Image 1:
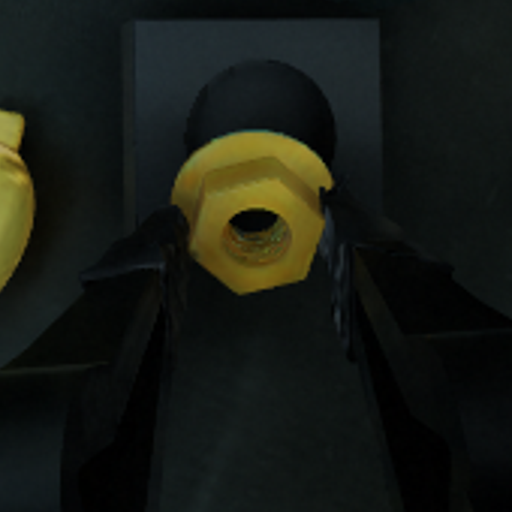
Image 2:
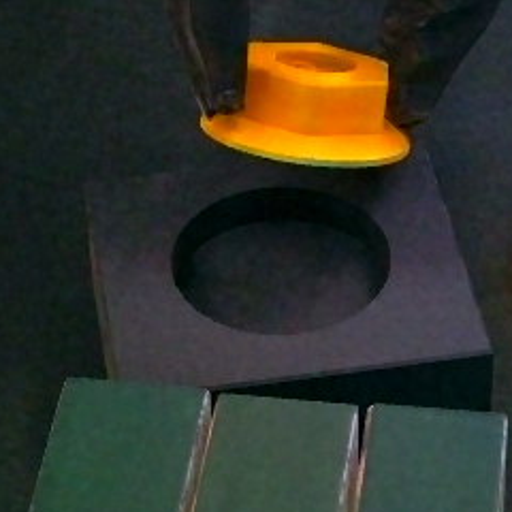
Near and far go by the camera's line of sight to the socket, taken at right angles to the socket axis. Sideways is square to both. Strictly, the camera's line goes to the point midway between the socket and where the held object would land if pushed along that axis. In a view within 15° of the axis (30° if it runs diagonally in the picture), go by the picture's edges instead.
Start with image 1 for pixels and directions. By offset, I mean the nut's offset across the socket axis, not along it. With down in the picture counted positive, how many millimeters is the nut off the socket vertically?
14.0 mm
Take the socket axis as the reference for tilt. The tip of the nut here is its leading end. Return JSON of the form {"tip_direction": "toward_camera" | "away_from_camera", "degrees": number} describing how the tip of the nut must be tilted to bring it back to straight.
{"tip_direction": "toward_camera", "degrees": 2}
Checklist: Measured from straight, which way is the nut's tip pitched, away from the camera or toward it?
The tip is pitched 2° away from the camera.
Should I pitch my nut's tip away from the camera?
No.
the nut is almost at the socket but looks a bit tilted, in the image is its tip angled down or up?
its tip is angled up.
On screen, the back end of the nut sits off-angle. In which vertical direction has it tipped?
Down
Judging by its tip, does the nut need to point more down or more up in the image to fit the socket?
down
